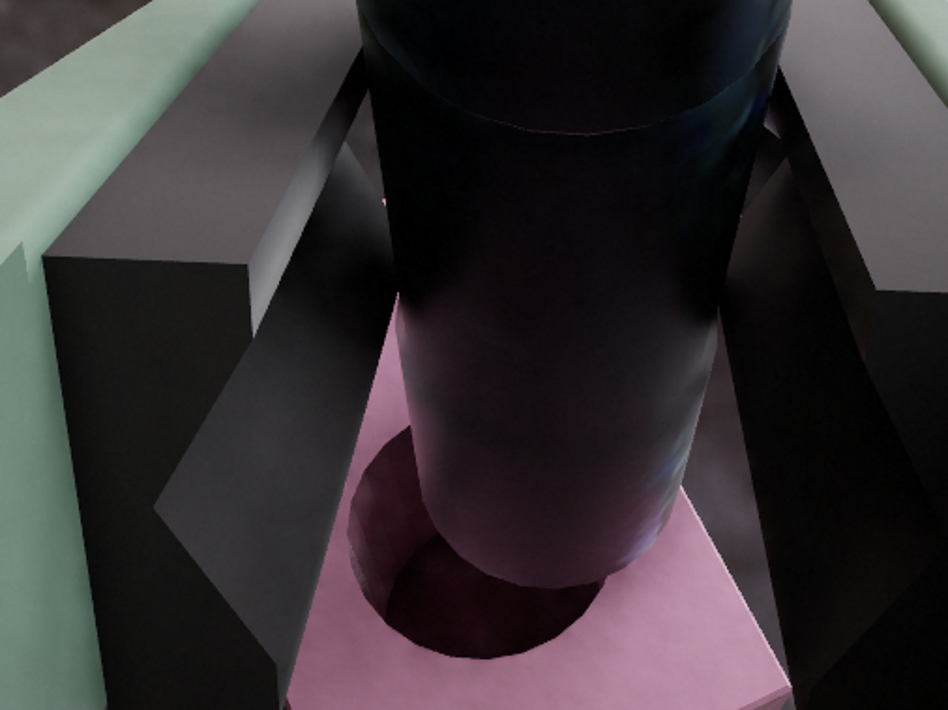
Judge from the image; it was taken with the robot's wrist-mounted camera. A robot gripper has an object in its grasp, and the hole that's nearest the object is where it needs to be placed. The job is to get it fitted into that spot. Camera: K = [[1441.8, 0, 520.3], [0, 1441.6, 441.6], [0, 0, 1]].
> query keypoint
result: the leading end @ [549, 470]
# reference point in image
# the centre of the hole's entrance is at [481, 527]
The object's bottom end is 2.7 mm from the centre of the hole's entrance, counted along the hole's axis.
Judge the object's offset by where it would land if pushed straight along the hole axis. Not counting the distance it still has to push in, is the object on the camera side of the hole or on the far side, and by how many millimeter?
On the far side, 4 mm.
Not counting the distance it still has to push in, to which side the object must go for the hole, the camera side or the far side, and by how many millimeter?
To the camera side, 4 mm.
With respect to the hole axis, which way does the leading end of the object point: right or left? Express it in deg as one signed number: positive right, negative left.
-1
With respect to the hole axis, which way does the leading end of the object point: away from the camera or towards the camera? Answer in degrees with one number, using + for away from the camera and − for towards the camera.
-2
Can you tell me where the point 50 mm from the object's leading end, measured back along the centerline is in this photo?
[565, 131]
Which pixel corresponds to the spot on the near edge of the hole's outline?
[489, 659]
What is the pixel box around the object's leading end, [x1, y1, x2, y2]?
[418, 354, 679, 594]
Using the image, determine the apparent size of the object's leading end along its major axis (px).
261 px
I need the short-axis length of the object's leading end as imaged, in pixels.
238 px
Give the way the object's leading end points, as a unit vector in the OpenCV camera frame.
[0.00, 0.42, 0.91]
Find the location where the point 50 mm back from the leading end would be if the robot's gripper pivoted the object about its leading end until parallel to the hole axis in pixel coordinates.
[547, 158]
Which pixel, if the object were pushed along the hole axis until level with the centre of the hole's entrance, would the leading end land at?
[549, 480]
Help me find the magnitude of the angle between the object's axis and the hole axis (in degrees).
2°
